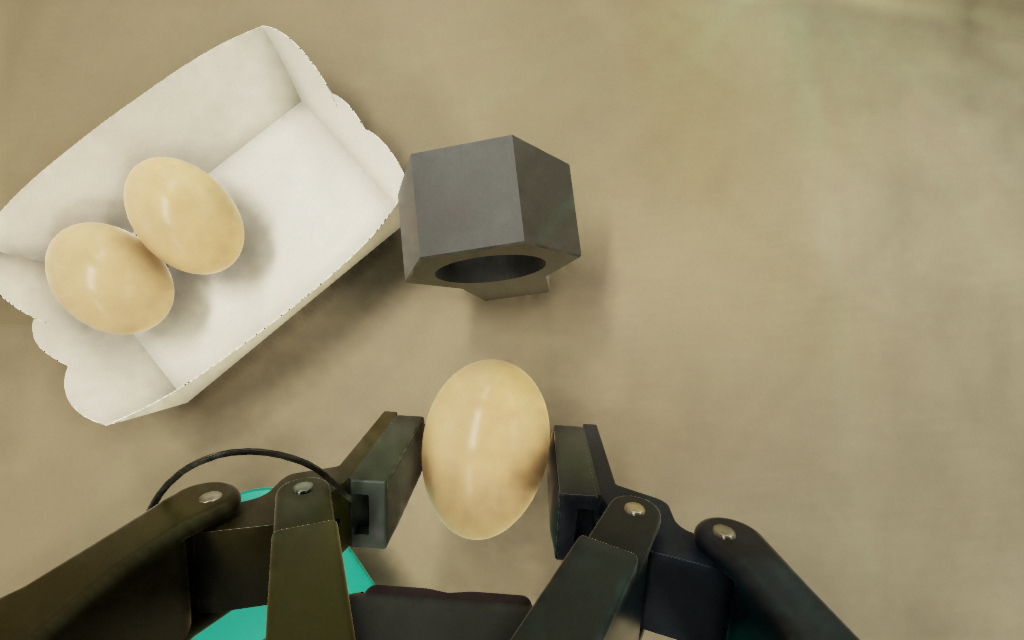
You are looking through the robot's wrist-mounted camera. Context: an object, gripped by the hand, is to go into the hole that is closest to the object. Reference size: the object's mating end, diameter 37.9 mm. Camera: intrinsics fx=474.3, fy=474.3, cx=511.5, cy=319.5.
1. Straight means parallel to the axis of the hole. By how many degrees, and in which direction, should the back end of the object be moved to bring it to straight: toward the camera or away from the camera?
9°, toward the camera
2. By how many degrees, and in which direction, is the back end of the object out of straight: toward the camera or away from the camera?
9°, away from the camera
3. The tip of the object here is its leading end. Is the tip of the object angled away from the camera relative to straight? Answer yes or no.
no
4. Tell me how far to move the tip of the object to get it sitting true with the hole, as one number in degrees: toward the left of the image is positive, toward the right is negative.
15°
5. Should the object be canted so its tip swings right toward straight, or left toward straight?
Left
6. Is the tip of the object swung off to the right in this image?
Yes.
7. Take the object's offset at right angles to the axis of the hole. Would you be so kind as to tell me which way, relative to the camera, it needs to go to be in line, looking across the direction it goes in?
Away from the camera
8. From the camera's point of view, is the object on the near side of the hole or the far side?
The near side.
